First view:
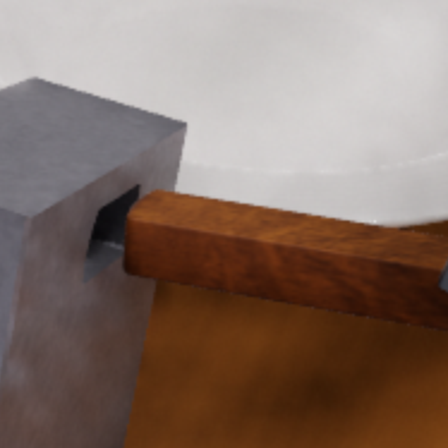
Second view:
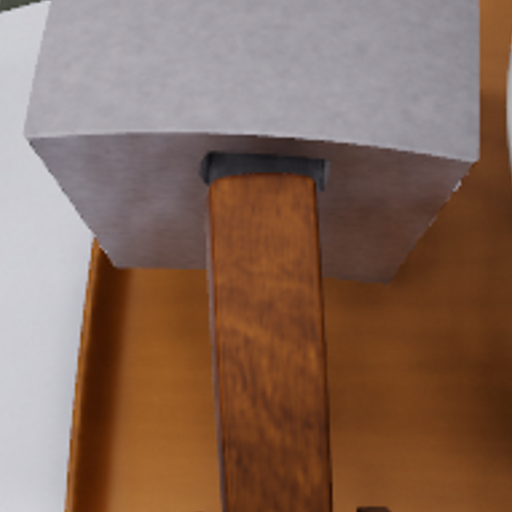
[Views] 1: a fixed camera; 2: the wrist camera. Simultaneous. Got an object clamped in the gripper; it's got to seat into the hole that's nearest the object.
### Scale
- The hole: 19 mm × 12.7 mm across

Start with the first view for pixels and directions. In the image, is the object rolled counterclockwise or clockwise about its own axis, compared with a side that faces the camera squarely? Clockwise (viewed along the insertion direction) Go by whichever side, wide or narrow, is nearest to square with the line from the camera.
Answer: counterclockwise
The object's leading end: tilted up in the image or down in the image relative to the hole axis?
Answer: down
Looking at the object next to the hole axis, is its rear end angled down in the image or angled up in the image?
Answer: up
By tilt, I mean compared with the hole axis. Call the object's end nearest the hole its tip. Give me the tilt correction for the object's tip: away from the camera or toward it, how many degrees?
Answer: Away from the camera, 4°
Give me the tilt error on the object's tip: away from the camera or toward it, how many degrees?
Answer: Toward the camera, 4°
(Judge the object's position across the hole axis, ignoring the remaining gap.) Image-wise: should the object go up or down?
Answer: Down
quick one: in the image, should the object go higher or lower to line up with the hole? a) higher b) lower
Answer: b
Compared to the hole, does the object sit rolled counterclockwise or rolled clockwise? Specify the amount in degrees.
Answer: counterclockwise, 2 degrees
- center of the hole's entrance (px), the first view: x=111, y=232
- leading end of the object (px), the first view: x=131, y=229
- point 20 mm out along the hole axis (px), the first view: x=225, y=272
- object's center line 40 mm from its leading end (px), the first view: x=382, y=272
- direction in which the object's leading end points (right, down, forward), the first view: [-0.95, -0.13, 0.29]
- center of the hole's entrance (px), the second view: x=262, y=171
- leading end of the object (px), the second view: x=258, y=186
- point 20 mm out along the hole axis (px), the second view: x=251, y=294
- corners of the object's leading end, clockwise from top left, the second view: x=202, y=174, x=312, y=167, x=310, y=198, x=208, y=204
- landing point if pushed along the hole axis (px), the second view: x=260, y=166
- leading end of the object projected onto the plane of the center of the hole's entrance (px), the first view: x=112, y=223
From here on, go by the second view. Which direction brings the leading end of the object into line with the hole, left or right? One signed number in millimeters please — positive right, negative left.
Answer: 0.4
